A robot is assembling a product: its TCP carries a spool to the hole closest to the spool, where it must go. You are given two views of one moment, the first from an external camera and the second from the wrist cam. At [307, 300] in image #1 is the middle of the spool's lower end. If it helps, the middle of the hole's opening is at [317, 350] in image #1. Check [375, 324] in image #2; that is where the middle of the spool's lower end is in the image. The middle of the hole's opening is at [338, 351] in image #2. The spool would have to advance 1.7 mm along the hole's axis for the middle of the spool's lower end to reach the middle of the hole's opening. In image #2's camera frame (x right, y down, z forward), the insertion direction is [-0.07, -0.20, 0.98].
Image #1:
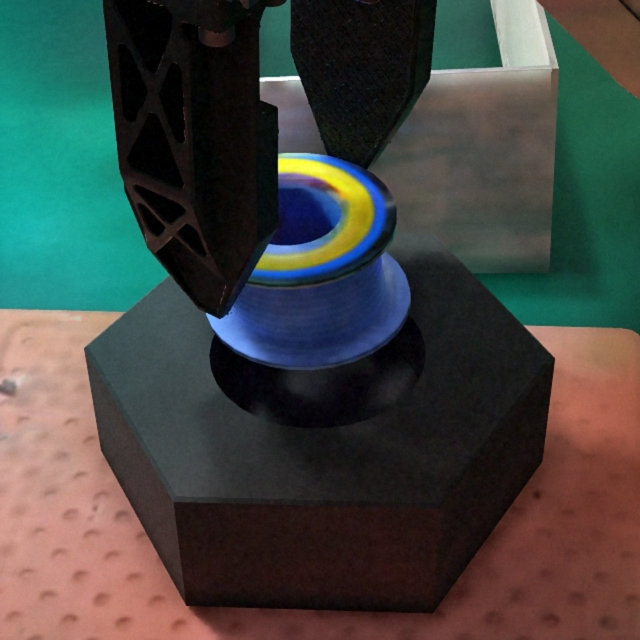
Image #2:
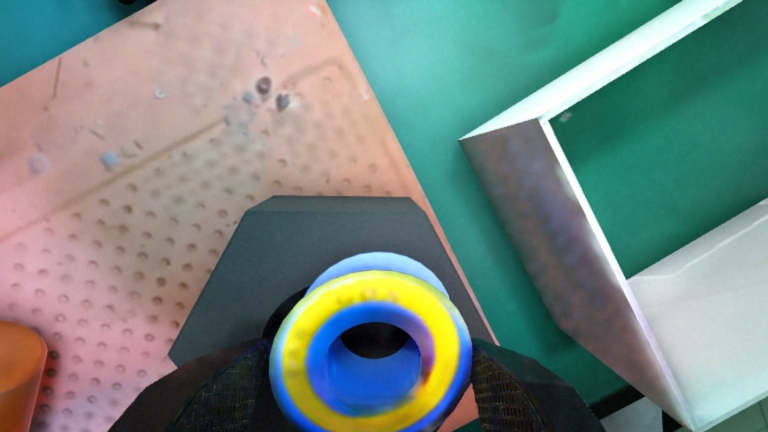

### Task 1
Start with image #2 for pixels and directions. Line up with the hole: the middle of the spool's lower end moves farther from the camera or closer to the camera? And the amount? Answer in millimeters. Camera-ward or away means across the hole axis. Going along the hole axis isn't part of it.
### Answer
9.3 mm farther

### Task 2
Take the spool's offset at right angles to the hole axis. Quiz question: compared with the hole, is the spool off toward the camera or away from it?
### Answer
Toward it

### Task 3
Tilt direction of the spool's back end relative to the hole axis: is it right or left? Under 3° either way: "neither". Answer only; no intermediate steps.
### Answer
neither
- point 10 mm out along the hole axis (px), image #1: [316, 312]
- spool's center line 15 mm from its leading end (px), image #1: [304, 242]
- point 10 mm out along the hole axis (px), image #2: [335, 375]
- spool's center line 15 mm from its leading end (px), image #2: [378, 356]
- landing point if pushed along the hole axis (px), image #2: [375, 321]
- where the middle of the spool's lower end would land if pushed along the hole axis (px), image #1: [308, 306]
